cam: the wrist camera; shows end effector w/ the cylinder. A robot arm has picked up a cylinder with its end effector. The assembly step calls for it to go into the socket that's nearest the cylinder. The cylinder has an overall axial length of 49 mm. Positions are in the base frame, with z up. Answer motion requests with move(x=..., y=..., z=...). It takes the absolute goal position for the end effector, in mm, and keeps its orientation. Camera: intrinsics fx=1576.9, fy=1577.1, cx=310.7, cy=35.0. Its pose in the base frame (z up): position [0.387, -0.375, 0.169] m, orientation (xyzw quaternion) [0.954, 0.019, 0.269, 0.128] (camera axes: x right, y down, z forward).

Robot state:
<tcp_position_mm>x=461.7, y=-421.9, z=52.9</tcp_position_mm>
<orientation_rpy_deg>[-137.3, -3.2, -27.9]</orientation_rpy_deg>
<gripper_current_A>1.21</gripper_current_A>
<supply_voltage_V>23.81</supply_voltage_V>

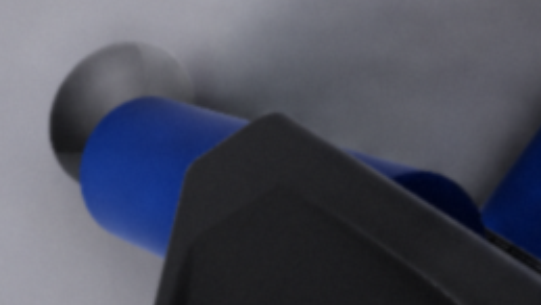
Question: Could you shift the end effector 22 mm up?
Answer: move(x=461.7, y=-421.9, z=74.9)
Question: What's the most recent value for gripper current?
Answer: 1.21 A
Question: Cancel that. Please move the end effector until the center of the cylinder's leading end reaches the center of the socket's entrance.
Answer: move(x=460.4, y=-417.2, z=49.2)
